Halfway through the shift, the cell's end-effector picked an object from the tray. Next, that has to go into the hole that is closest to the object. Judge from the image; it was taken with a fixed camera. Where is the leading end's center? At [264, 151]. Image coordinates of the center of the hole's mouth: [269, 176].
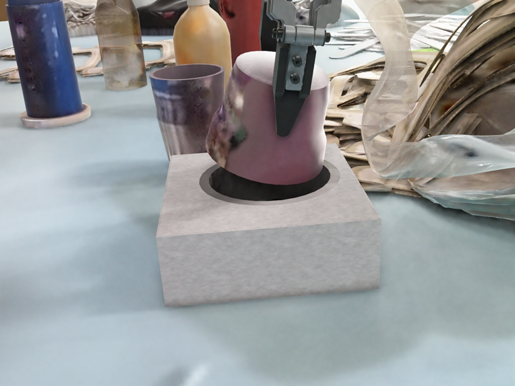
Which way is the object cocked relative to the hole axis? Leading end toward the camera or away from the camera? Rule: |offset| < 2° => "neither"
Away

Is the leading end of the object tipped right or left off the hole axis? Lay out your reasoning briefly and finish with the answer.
Leading end at [264, 151]
30 mm back along its center line: [273, 112]
If it were straight, that would be at [262, 109]
The difference has a component of 10.8 px right
At about 1.5 px/mm, that's 10.8 / 1.5 = 7.2 mm
Its top leans asin(7.2 / 30) = 14° that way, so its leading end points left
=> Left
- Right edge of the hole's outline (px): [330, 172]
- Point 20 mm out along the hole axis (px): [267, 149]
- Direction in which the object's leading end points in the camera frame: [-0.19, 0.83, 0.53]
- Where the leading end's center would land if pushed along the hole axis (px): [265, 174]
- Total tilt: 17°
